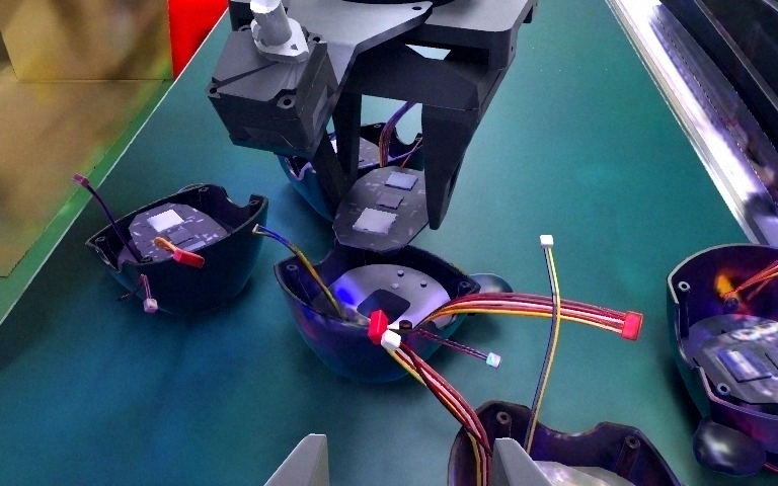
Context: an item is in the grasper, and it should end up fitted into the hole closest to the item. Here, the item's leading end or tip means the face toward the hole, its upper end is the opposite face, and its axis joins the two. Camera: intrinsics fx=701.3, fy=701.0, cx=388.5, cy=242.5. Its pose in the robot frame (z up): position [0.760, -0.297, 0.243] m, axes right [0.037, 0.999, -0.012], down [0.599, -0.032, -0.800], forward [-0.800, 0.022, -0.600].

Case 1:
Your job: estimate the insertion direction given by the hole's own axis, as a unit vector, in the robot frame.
[0.00, 0.00, -1.00]
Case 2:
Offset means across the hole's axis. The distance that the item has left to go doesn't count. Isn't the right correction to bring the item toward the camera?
Yes
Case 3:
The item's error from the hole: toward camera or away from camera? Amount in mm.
Away from camera, 9 mm.
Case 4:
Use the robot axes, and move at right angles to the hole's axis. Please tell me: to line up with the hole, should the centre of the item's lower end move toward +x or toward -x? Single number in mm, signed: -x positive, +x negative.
-9
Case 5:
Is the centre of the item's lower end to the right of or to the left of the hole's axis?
Right
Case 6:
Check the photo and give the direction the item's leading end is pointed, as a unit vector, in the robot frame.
[-0.01, -0.01, -1.00]
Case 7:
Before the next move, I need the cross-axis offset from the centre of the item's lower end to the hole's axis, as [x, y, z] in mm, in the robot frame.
[8.6, -2.7, 0.0]
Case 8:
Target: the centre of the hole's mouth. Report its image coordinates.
[383, 306]
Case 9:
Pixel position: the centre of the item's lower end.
[387, 249]
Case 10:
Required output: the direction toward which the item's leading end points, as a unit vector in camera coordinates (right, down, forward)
[0.00, 0.79, 0.61]
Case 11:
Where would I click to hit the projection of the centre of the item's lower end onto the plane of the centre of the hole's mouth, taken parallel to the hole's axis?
[388, 294]
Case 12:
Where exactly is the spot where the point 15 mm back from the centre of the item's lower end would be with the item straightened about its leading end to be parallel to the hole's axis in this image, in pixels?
[387, 223]
